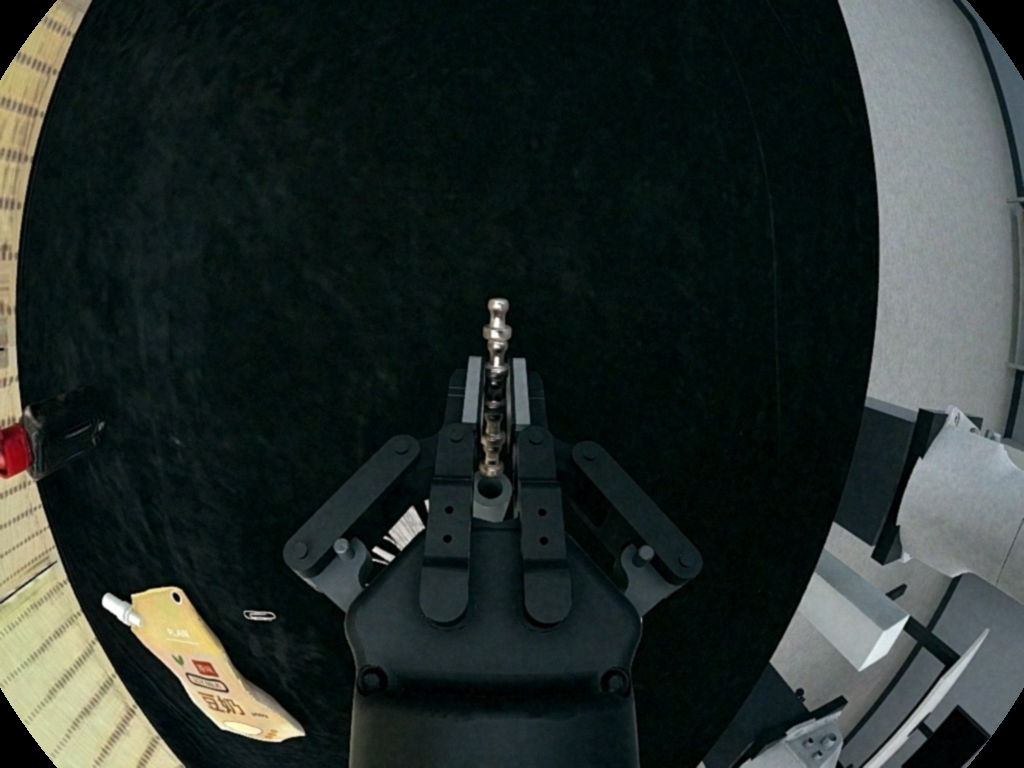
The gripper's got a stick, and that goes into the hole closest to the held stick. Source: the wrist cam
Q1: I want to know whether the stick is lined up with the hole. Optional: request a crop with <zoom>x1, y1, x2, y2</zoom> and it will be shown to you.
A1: <zoom>430, 380, 570, 520</zoom>
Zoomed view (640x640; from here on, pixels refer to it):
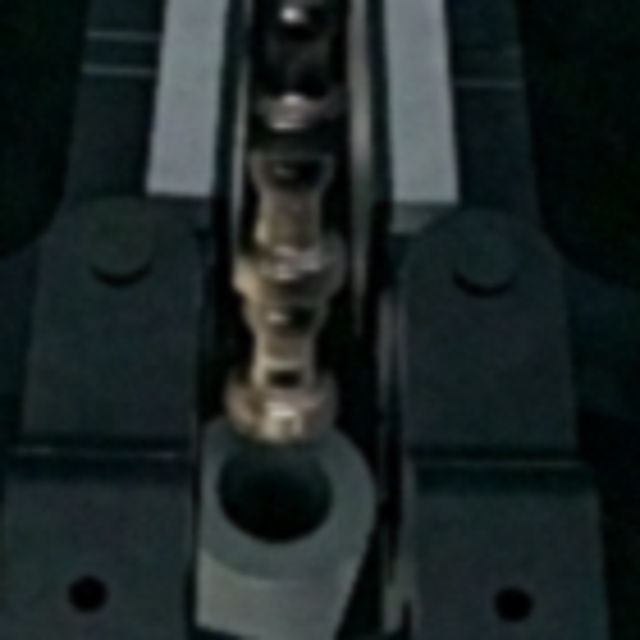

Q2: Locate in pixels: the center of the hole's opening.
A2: [274, 491]

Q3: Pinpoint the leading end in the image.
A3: [281, 417]

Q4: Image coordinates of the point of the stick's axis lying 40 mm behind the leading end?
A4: [294, 66]

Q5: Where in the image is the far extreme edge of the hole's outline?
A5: [286, 443]

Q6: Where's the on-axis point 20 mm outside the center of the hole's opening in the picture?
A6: [300, 389]

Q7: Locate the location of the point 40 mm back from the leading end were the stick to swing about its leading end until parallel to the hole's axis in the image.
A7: [340, 174]

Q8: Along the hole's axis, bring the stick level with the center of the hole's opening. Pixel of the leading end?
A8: [274, 448]

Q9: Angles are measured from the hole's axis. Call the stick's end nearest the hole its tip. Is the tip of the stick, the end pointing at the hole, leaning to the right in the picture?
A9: Yes

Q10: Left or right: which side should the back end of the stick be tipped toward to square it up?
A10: Right

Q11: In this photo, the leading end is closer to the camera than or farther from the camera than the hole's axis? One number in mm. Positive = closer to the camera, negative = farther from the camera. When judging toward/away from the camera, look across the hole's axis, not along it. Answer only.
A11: -5.3

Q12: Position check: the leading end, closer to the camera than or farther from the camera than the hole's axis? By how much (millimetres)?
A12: farther, 5.3 mm

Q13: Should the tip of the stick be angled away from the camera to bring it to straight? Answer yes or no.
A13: yes

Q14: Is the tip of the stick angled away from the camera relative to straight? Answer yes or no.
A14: no
